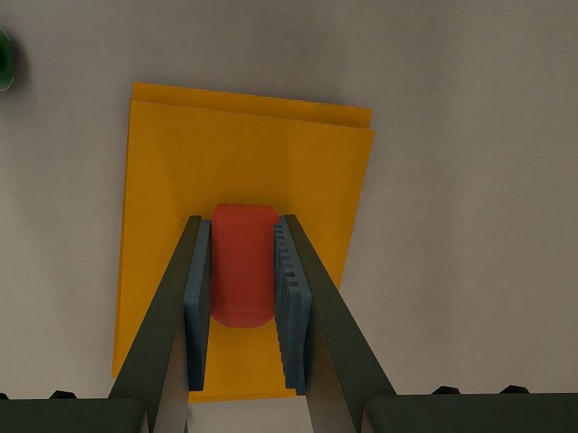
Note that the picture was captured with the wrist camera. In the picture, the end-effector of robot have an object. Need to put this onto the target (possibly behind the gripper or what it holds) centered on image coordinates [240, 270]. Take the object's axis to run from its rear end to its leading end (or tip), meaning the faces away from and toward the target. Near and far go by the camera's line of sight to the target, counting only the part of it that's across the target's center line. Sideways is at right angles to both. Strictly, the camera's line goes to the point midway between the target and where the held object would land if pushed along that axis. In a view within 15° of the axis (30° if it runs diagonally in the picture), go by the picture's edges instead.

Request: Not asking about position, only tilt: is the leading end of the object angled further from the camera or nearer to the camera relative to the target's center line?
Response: Further

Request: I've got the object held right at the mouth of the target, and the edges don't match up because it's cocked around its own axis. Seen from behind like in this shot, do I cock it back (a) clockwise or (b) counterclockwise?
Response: a

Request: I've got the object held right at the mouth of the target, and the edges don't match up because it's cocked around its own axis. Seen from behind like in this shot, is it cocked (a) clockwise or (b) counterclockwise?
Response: b

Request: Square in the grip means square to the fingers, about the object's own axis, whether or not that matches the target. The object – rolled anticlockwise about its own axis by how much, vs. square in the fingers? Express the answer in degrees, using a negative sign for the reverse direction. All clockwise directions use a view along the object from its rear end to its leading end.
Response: -3

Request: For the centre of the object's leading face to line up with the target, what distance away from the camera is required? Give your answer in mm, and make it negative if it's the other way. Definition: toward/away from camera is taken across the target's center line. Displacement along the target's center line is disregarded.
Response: 6.6

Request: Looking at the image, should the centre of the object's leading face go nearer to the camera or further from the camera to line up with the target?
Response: Further

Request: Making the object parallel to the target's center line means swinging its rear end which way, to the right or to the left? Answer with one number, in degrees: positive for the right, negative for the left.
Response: 9

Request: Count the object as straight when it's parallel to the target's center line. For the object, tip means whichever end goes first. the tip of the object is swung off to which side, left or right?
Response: right

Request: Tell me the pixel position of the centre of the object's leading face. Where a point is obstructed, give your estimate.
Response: [242, 256]

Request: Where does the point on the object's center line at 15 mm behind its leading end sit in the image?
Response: [244, 277]

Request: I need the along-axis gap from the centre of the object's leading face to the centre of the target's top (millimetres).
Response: 4.7 mm

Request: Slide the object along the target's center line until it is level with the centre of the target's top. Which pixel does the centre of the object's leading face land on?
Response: [238, 251]

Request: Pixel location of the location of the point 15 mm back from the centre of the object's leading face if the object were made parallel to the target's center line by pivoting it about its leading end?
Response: [254, 278]
